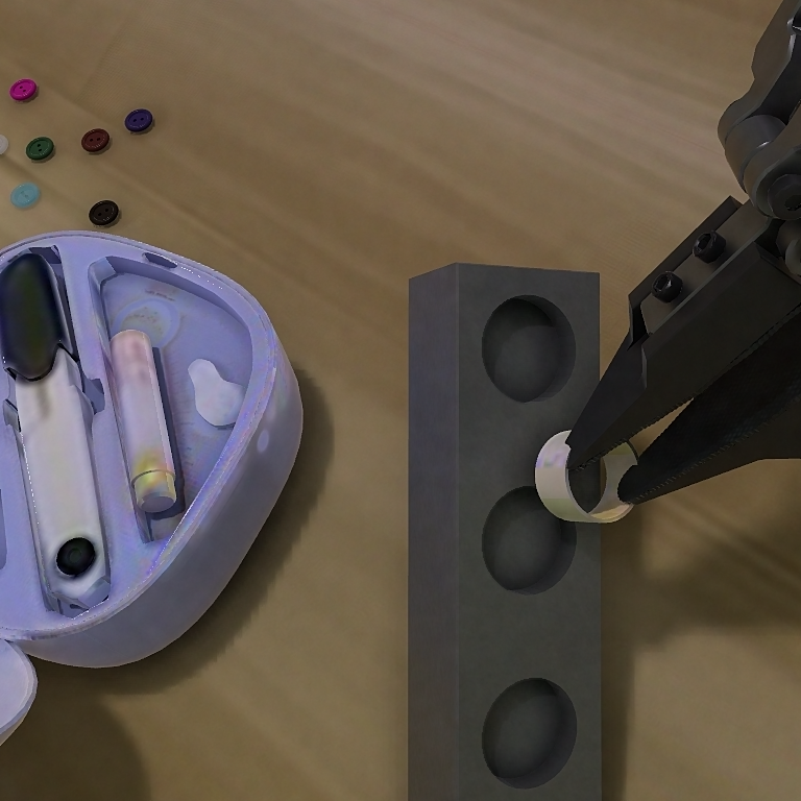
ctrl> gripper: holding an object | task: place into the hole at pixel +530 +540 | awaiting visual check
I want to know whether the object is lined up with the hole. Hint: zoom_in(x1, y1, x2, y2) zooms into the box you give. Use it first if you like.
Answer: zoom_in(350, 280, 710, 640)
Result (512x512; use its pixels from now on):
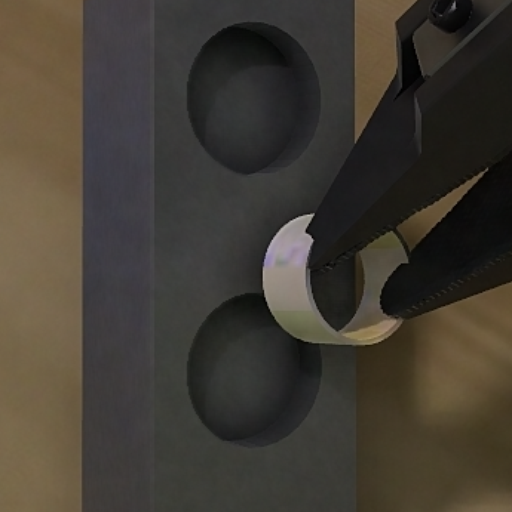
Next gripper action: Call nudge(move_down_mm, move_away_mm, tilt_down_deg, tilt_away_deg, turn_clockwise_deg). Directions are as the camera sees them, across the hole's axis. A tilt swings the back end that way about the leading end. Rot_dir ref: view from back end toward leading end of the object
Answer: nudge(15.3, -5.2, 4, -2, 0)
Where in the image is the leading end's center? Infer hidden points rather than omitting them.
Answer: (316, 278)
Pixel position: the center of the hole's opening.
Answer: (255, 370)
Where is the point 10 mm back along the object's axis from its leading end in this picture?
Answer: (357, 277)
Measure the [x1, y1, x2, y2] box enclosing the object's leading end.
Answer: [262, 214, 368, 342]
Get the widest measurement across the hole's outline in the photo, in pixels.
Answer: 156 px
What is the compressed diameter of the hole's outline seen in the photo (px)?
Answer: 134 px
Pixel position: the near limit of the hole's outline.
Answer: (187, 360)
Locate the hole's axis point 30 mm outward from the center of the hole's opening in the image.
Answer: (371, 396)
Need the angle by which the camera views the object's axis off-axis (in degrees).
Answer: 36°
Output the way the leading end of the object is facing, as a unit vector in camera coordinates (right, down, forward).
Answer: [-0.43, 0.08, 0.90]
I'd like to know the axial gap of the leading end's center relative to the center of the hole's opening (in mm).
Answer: 5 mm
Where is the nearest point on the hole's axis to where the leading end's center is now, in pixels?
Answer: (272, 373)
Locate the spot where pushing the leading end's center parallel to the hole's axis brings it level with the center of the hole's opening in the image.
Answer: (299, 276)
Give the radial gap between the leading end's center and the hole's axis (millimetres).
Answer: 16 mm
